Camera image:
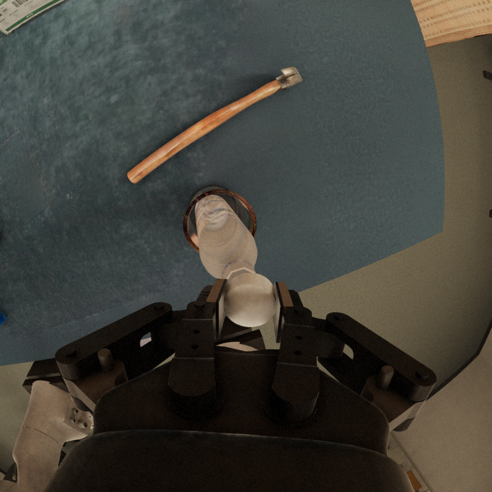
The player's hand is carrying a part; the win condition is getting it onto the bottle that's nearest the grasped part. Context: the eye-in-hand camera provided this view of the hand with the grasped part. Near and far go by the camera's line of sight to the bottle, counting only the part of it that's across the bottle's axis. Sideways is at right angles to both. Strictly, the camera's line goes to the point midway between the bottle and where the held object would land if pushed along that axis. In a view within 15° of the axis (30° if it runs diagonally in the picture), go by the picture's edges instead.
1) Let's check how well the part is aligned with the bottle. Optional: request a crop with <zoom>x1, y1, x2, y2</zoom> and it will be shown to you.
<zoom>200, 240, 300, 340</zoom>
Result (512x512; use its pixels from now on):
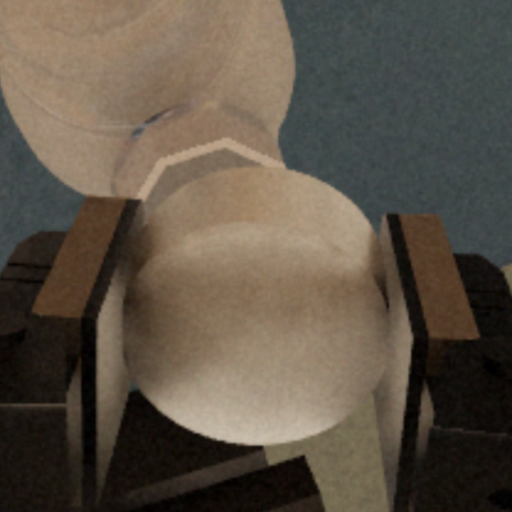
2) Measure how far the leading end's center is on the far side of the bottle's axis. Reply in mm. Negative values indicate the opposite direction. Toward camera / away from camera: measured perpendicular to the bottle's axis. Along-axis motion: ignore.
-6
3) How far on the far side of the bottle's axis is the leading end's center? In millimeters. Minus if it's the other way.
-6
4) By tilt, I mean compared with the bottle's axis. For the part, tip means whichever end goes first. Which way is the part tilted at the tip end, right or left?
Right
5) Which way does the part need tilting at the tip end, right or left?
Left
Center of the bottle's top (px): [213, 219]
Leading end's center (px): [258, 278]
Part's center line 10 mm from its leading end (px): [255, 324]
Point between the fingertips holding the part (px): [257, 299]
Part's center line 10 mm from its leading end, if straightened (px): [279, 323]
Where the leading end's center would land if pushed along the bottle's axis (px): [214, 180]
